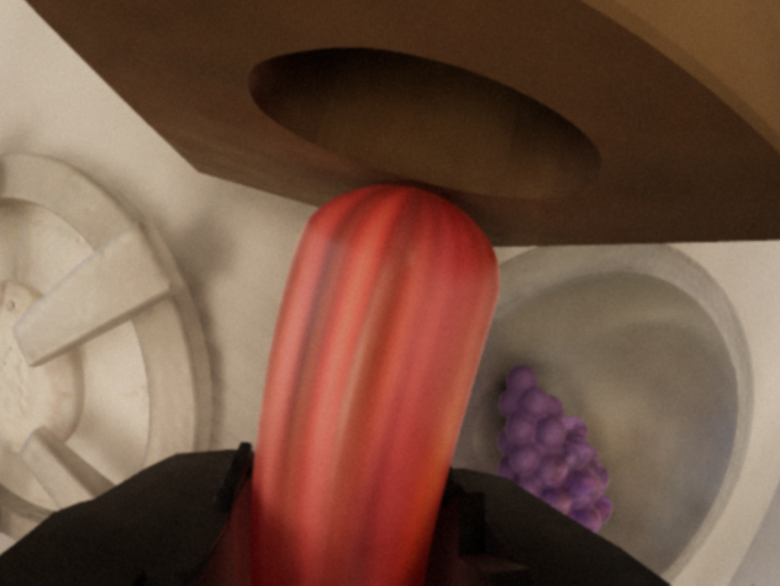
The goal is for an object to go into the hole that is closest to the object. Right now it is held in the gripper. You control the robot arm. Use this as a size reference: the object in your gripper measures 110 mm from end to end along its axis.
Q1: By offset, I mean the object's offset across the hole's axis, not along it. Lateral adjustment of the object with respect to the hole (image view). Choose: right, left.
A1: Right
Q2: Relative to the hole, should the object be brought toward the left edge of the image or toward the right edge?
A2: It should be brought toward the right edge.
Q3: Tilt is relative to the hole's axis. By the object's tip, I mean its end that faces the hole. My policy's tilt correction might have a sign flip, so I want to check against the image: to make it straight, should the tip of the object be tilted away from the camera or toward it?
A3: The tip should be tilted away from the camera.
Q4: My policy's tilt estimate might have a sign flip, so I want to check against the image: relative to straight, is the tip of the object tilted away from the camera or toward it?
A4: The tip is tilted toward the camera.
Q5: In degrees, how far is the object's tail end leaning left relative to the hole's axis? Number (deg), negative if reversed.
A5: -13
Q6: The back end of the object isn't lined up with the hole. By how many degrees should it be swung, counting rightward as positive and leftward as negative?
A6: -13°
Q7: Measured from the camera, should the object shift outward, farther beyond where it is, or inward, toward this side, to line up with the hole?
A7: Inward
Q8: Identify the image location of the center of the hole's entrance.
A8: (420, 140)
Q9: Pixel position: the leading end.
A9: (392, 186)
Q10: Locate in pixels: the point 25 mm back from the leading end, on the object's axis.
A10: (382, 381)
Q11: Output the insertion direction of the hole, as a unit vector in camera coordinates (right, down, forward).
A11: [0.27, -0.96, 0.07]
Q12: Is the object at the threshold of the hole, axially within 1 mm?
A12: Yes
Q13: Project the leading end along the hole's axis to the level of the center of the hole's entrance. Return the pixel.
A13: (394, 181)
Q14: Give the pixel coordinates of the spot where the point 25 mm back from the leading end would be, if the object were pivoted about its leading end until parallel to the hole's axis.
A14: (339, 376)
